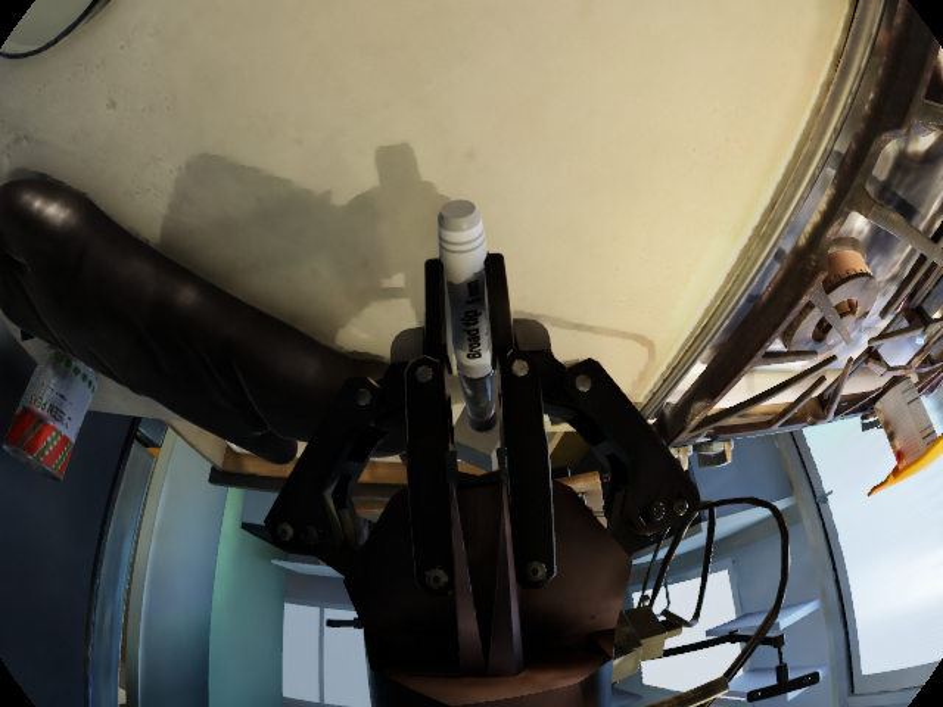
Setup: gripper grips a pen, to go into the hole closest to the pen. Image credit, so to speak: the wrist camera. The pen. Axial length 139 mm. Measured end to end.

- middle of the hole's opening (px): [482, 418]
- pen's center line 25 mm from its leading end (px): [478, 389]
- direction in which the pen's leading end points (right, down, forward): [0.07, 0.57, 0.82]
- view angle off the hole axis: 28.2°
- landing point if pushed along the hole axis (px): [483, 428]
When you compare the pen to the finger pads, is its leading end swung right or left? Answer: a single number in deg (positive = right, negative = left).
1.4
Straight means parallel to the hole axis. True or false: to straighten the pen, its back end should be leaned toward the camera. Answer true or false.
false
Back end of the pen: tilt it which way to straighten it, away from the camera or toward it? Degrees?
Away from the camera, 3.0°
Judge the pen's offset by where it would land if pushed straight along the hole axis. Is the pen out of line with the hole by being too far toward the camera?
Yes
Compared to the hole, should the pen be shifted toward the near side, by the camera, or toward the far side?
Toward the far side, 7.8 mm.
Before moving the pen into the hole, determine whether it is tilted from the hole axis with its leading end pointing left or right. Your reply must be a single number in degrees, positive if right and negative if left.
-0.4
